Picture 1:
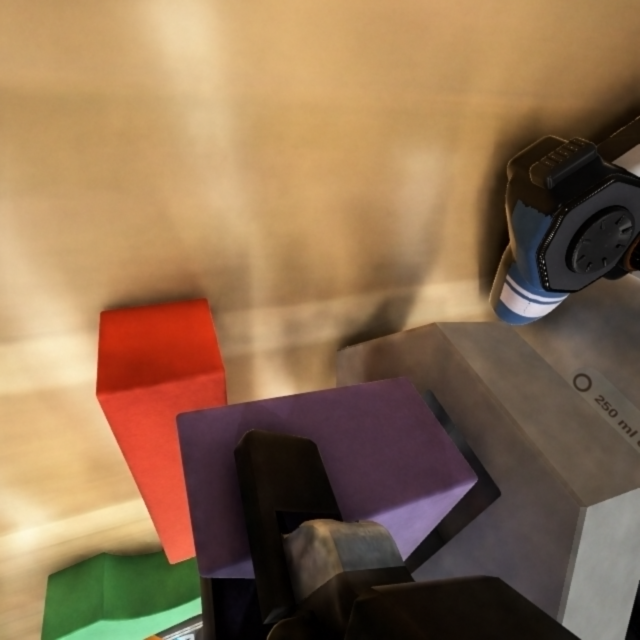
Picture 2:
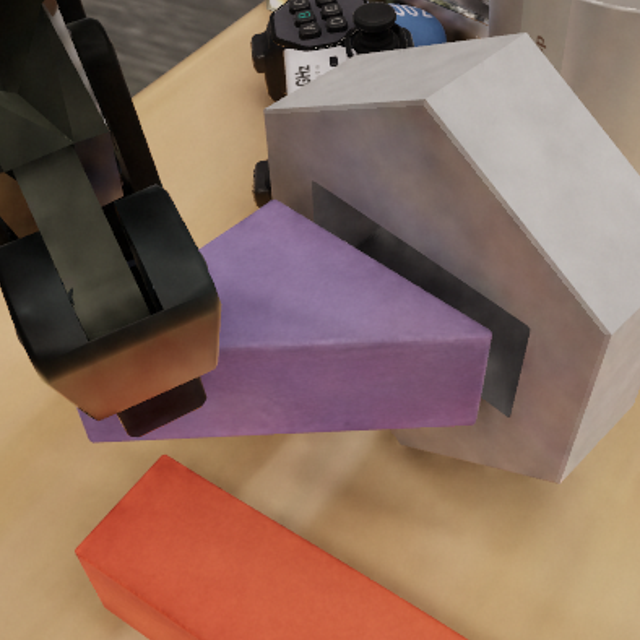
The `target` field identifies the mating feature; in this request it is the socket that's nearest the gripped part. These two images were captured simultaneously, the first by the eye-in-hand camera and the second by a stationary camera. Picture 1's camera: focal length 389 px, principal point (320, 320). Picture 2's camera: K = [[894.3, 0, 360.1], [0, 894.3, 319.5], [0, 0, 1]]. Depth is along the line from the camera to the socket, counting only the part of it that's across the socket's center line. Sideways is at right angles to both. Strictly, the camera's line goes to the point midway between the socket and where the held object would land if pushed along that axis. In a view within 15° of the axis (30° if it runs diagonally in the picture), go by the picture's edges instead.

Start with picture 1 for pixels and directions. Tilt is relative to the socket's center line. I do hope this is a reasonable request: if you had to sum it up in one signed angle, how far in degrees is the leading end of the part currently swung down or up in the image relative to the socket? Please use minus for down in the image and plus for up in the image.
+3°

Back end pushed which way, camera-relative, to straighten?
Toward the camera.

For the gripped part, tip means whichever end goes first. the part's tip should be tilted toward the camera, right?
no

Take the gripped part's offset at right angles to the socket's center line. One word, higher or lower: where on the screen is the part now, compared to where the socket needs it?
higher

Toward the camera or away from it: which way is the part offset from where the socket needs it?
Toward

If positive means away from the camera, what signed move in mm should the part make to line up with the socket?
+5 mm
